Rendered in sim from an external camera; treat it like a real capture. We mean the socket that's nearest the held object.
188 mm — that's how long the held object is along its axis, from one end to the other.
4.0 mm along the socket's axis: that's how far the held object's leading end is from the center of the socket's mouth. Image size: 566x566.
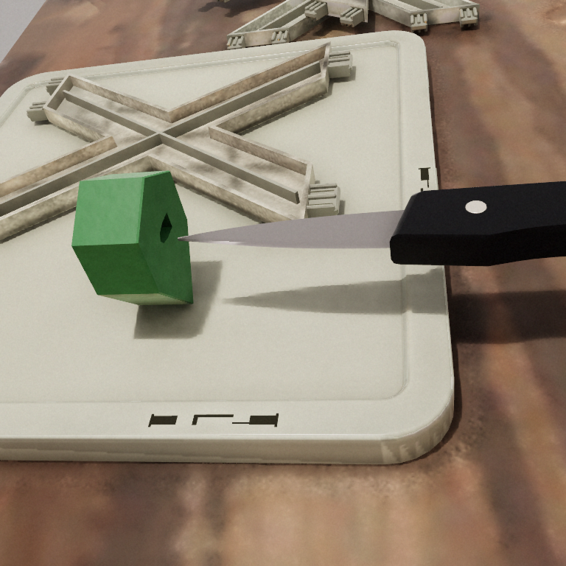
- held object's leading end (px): (178, 239)
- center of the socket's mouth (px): (165, 230)
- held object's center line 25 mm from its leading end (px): (254, 236)
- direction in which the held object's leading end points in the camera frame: [-0.97, 0.02, 0.23]

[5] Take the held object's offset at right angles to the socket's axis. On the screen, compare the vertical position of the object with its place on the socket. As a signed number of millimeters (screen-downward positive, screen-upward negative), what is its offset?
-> +3.0 mm

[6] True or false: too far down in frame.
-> True
